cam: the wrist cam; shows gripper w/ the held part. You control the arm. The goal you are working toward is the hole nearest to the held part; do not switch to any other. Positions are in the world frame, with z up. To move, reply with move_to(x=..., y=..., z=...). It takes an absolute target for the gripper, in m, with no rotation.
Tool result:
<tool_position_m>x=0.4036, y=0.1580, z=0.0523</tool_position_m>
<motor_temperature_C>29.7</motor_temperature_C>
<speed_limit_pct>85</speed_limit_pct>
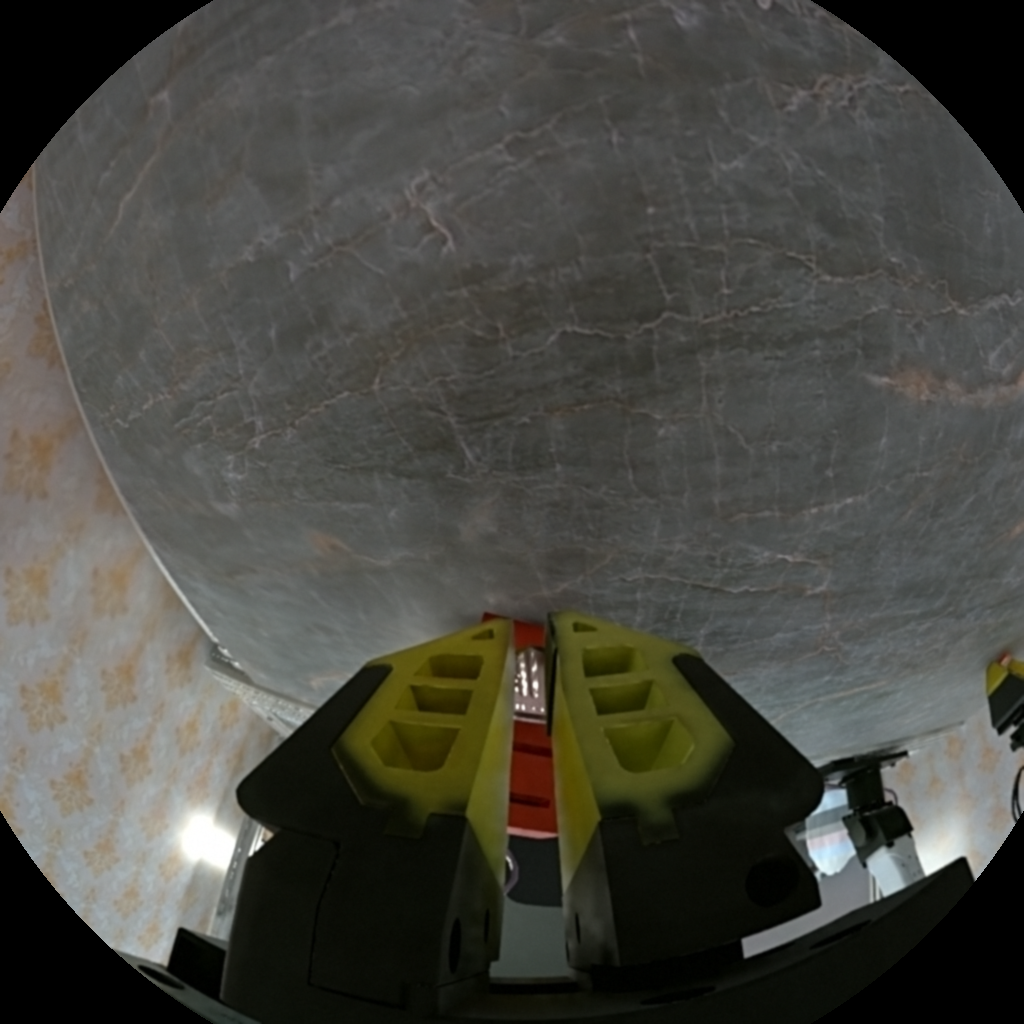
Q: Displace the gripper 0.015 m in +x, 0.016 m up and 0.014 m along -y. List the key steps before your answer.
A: Now at x=0.4036, y=0.1580, z=0.0523
Move by x=0.0150, y=-0.0140, z=0.0160
x: 0.4036 + 0.0150 = 0.4186
y: 0.1580 - 0.0140 = 0.1440
z: 0.0523 + 0.0160 = 0.0683
=> move_to(x=0.4186, y=0.1440, z=0.0683)
